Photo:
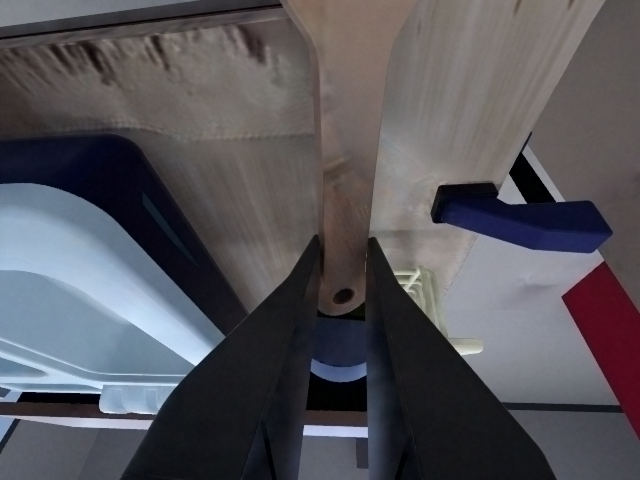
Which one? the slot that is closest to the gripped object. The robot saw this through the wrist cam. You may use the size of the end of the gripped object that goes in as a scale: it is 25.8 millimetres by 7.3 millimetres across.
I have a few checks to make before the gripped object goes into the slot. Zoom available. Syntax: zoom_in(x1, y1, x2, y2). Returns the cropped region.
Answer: zoom_in(210, 110, 460, 360)
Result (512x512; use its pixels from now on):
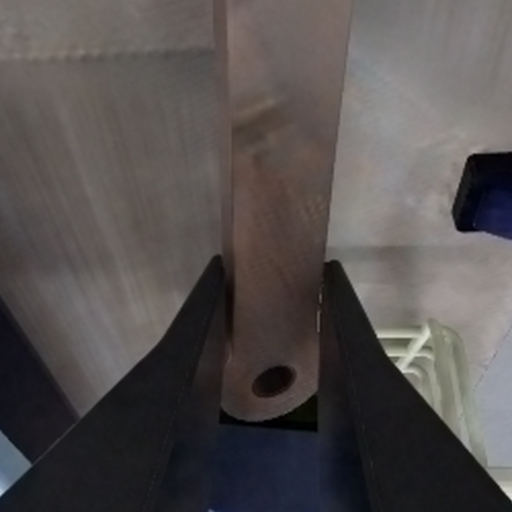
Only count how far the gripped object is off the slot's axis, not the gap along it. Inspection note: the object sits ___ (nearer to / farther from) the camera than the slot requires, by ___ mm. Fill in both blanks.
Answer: Nearer to, 3 mm
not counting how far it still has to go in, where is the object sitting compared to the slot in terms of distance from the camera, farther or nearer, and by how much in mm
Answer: nearer, 3 mm
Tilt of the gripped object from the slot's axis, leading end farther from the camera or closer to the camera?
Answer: Closer
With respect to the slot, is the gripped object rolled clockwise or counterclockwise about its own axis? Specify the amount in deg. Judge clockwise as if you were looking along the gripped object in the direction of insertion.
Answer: Counterclockwise, 24.1 degrees
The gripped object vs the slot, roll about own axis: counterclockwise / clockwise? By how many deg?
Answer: Counterclockwise, 24.1 degrees
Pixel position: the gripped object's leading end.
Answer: (267, 406)
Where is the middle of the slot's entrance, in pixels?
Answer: (267, 409)
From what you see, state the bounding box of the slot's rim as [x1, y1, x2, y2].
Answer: [208, 387, 325, 432]
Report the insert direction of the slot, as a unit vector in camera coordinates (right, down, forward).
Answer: [0.04, 0.63, 0.78]
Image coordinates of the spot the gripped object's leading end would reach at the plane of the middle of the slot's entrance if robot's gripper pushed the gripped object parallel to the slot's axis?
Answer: (266, 420)
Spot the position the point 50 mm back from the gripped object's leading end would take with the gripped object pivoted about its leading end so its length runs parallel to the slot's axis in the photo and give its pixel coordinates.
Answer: (273, 272)
